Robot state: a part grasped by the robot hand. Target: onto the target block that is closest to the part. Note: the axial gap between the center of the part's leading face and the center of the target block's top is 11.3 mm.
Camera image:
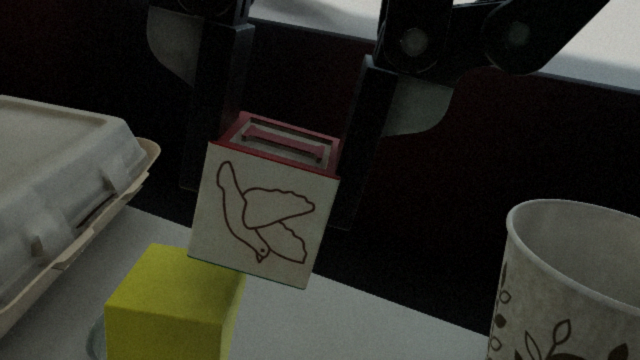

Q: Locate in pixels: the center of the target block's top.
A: (182, 278)
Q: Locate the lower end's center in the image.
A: (258, 243)
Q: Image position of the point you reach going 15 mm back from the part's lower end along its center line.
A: (271, 194)
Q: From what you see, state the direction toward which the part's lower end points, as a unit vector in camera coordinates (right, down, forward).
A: [-0.26, 0.89, 0.37]
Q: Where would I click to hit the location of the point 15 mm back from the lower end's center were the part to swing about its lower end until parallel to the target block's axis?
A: (263, 193)
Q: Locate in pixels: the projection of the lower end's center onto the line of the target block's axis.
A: (183, 242)
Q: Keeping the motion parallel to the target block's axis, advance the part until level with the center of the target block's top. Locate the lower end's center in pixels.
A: (255, 278)
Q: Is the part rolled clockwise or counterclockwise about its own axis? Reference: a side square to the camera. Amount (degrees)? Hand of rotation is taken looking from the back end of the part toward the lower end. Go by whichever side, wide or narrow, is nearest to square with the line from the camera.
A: 5° clockwise
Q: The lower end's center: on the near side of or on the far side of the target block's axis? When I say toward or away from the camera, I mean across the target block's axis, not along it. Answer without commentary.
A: Far side
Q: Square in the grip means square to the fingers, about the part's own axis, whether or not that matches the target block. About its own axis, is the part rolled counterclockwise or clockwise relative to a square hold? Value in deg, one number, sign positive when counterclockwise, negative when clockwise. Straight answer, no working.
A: -1
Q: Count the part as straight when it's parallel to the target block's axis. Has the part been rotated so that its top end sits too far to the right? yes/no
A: yes
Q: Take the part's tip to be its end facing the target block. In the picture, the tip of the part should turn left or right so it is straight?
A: right
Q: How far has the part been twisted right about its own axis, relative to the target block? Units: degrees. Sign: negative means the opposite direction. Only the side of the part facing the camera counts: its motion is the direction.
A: -1
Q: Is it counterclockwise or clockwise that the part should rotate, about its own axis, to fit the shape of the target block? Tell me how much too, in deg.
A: 1° counterclockwise
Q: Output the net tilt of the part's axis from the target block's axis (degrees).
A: 8
